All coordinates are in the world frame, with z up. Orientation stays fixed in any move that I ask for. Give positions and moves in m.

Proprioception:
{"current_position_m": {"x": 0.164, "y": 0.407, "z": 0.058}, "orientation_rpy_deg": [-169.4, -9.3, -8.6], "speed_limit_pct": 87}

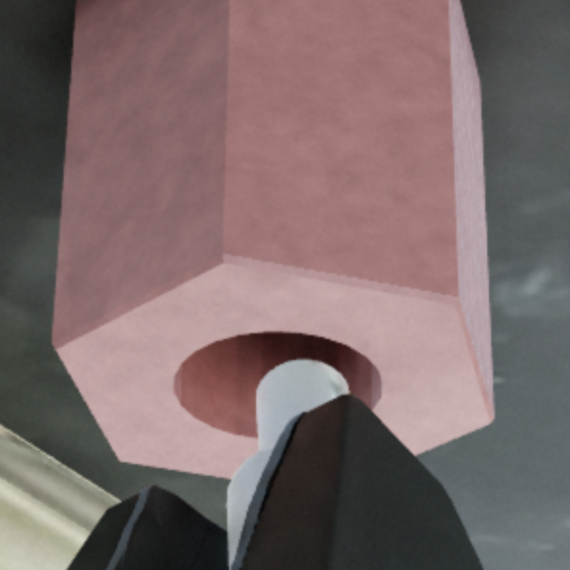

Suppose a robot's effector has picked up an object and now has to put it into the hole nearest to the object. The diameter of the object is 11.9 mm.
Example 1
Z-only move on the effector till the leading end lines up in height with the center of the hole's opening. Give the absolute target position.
{"x": 0.164, "y": 0.407, "z": 0.050}
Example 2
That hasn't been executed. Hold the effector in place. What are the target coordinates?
{"x": 0.164, "y": 0.407, "z": 0.058}
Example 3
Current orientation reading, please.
[-169.4, -9.3, -8.6]
